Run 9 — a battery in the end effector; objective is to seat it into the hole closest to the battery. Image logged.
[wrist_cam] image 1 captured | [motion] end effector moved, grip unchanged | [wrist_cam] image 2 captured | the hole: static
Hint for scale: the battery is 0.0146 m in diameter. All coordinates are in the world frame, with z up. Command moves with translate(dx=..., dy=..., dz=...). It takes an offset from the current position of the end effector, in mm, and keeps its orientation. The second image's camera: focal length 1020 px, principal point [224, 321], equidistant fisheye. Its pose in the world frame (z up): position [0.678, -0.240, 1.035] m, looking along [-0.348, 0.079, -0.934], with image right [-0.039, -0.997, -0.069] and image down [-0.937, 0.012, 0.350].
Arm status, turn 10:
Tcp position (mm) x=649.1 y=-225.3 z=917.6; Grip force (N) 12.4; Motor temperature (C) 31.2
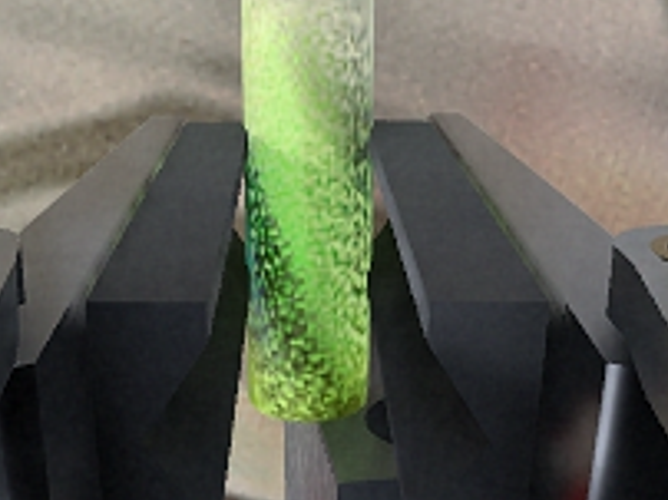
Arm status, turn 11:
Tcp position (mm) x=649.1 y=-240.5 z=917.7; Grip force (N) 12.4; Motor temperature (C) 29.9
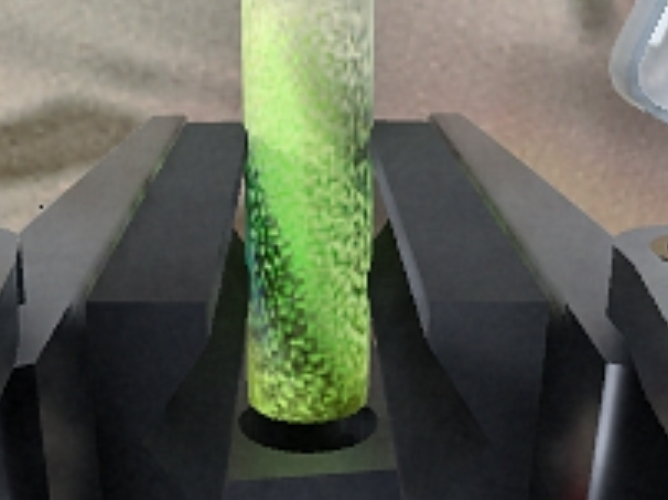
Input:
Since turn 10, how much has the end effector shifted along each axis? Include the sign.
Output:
x=0.0 y=-15.2 z=0.1

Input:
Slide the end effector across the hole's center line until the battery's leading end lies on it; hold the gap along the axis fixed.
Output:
translate(dx=0.0, dy=-0.1, dz=2.7)
